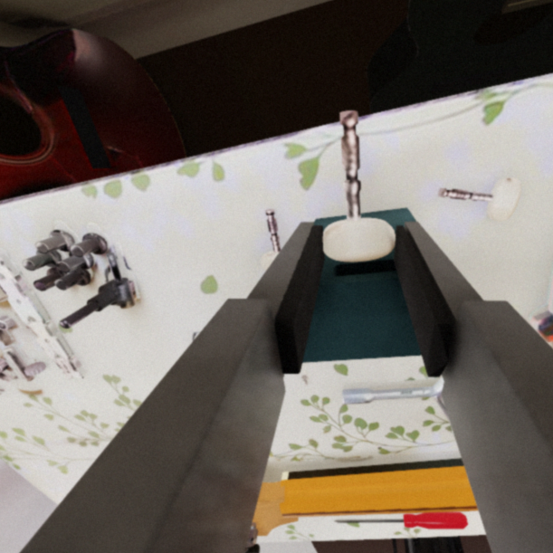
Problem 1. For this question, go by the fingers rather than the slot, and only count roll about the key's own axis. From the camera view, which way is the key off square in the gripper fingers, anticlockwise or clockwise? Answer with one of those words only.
anticlockwise
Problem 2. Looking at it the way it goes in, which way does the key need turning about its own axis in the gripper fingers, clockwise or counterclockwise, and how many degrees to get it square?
6.1° clockwise
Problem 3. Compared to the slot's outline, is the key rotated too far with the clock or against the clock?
against
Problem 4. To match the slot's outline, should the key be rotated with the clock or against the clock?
with
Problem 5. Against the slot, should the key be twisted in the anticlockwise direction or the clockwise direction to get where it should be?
clockwise
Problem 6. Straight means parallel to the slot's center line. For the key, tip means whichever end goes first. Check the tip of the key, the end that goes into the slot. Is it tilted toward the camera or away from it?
Toward the camera
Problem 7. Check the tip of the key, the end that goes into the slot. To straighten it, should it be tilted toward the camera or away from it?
Away from it
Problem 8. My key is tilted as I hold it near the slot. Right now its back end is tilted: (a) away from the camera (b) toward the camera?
a
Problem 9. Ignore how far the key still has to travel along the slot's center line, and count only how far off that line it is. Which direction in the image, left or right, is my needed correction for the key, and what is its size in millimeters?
Right, 3.5 mm
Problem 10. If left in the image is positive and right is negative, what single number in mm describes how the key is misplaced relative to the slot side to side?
+3.5 mm
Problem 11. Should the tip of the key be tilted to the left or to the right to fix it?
The tip should be tilted to the right.
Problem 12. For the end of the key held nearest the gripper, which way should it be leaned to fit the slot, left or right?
left
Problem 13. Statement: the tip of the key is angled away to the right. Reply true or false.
false
